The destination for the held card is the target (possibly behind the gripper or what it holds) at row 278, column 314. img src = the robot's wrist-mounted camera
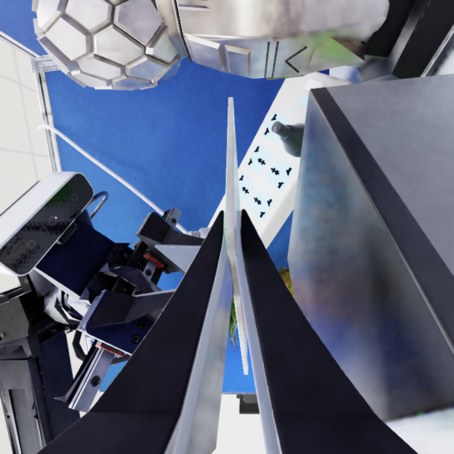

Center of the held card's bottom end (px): (241, 243)
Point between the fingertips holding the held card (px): (235, 219)
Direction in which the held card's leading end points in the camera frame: [1.00, -0.05, -0.07]
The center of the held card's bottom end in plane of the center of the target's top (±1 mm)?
No
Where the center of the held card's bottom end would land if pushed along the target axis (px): (314, 239)
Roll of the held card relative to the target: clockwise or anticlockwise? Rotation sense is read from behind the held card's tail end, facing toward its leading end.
Anticlockwise
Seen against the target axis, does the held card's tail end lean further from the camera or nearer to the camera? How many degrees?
1° nearer
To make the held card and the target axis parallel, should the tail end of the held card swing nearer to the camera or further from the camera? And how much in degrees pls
1° further
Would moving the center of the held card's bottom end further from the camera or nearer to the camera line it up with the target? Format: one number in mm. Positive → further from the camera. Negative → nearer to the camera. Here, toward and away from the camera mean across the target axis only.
8.0
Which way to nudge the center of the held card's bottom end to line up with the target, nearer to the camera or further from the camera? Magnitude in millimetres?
8.0 mm further
